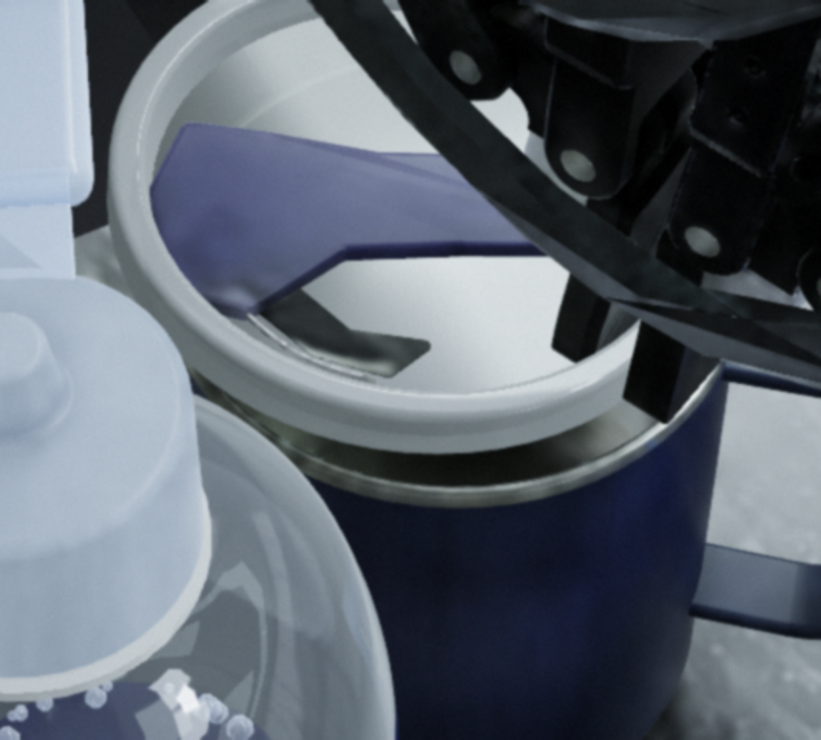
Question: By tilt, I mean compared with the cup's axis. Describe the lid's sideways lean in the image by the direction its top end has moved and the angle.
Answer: Right, 5°
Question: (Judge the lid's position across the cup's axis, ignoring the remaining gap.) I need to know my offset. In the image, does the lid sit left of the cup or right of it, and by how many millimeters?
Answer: Left of it, 6.2 mm
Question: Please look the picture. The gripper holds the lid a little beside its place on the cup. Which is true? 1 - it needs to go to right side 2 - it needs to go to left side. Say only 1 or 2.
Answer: 1
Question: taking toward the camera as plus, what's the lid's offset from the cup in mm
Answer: +0.6 mm
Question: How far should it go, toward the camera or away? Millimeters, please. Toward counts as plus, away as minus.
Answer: -0.6 mm
